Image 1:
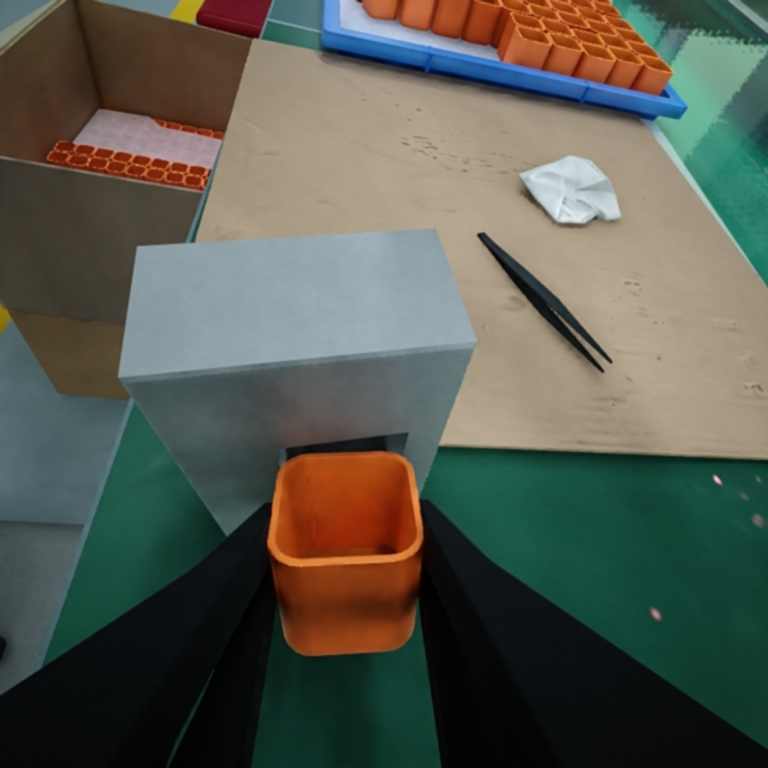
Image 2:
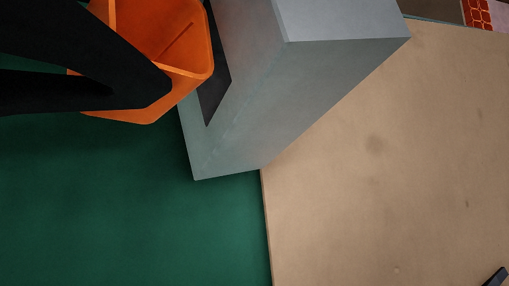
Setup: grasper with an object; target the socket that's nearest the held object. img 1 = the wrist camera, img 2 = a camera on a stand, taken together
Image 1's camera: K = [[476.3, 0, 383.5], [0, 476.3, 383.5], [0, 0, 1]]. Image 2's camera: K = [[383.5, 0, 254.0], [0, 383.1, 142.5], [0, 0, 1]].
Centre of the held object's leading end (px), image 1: (347, 501)
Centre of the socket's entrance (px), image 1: (343, 470)
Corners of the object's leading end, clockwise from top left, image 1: (292, 452), (398, 449), (393, 542), (302, 546)
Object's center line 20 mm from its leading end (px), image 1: (348, 565)
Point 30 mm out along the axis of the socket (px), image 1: (360, 584)
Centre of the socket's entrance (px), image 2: (206, 65)
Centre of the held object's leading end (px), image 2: (181, 67)
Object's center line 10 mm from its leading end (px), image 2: (154, 58)
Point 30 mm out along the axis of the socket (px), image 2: (115, 71)
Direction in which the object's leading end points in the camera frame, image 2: [0.73, 0.13, 0.67]
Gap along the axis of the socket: 8.8 mm
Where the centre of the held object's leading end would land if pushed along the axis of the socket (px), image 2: (206, 65)
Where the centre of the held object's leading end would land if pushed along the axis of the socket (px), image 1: (342, 470)

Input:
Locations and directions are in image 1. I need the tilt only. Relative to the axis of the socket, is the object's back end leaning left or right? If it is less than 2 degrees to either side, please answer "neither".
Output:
Left

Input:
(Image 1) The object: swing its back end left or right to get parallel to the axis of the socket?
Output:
Right

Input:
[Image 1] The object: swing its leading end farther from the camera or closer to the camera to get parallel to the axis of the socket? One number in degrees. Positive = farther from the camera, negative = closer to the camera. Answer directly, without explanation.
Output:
-24

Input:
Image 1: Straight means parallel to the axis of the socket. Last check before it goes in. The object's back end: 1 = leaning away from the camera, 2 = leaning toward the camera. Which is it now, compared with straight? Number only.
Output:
2

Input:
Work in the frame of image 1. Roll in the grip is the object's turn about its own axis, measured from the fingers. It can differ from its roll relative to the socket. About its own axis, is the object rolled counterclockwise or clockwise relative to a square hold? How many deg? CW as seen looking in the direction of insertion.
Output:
0 degrees
